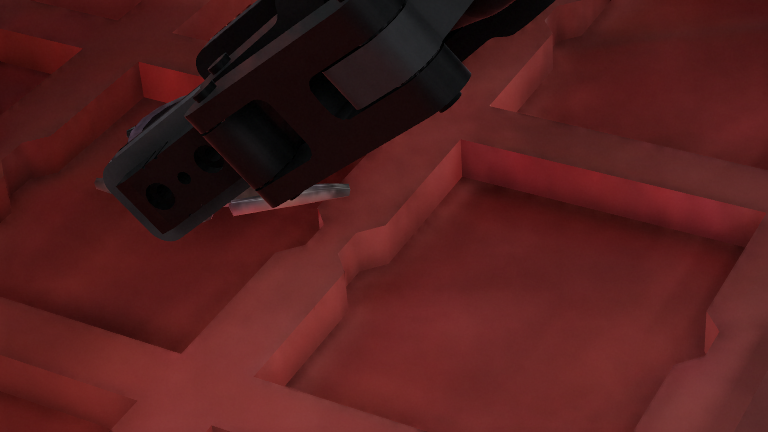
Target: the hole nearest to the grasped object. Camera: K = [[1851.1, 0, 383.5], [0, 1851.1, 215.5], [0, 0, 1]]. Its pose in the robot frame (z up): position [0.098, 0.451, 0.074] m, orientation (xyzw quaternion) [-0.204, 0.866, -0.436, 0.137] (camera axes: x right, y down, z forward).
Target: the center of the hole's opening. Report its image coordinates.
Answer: (156, 191)

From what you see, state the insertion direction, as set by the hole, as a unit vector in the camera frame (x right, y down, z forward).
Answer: [0.06, 0.81, 0.58]

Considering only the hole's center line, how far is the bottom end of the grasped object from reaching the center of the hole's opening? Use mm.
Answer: 1.8 mm

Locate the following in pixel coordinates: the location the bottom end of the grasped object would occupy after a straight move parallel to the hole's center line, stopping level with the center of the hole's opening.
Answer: (236, 176)

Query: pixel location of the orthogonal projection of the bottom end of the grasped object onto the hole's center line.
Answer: (155, 184)

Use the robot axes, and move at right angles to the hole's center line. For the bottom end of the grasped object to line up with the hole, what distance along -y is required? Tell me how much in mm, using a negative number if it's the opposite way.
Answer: -12.0

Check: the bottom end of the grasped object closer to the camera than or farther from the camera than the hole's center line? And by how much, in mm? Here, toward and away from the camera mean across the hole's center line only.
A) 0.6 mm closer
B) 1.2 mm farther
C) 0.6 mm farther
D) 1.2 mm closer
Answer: B

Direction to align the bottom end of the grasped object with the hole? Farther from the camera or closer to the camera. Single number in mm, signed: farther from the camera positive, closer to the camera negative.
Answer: -1.2

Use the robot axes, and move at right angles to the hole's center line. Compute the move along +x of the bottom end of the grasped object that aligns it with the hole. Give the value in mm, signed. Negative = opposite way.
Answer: 13.6

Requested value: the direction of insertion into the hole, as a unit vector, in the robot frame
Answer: [0.00, 0.00, -1.00]

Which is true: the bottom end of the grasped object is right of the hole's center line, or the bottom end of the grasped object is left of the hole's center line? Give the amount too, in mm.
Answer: 18.1 mm right

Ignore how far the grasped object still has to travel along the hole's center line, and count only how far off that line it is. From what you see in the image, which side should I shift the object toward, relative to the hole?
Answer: The left

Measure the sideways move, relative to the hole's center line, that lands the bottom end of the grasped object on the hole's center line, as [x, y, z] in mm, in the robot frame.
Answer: [13.6, 12.0, 0.0]

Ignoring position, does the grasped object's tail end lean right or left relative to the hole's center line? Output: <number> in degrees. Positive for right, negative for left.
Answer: -1

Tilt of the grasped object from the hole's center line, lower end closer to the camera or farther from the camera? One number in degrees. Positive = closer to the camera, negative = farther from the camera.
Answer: 4

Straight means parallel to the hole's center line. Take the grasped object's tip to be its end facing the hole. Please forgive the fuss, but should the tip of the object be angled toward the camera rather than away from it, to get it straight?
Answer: No

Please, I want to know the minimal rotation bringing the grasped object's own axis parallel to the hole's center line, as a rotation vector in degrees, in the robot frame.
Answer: [-3, -3, 0]
